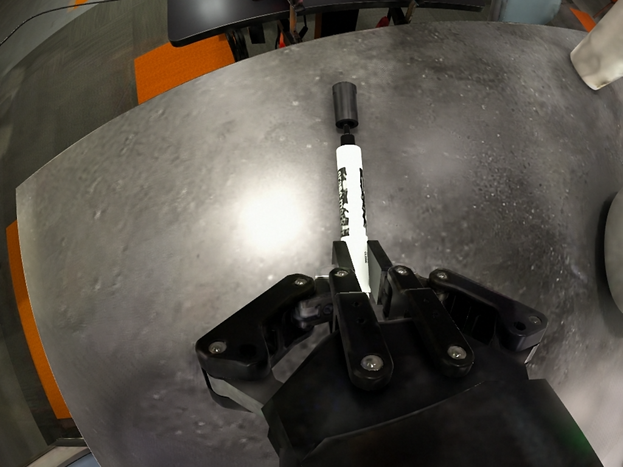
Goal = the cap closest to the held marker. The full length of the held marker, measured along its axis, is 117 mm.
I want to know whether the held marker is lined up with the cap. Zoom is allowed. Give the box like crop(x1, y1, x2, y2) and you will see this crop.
crop(290, 100, 390, 200)
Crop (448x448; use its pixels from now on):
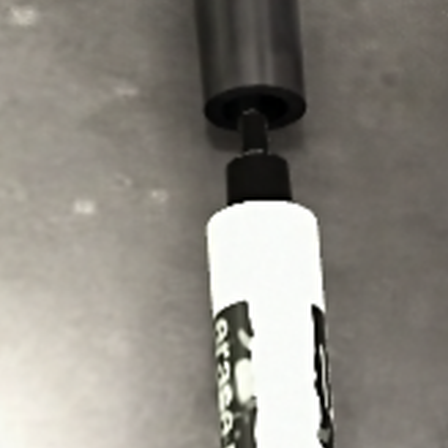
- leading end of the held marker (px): x=251, y=108
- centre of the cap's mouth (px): x=255, y=109
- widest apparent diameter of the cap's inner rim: 67 px
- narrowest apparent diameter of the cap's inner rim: 31 px
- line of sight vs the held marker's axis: 57°
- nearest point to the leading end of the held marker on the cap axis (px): x=256, y=123
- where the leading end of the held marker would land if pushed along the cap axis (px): x=250, y=94
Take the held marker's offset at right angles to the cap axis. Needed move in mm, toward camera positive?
-5.2 mm
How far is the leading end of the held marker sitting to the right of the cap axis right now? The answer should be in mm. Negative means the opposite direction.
-0.5
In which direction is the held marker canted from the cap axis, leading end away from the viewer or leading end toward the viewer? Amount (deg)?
away, 5°
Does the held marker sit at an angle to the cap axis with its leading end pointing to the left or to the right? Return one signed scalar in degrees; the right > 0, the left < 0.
-1
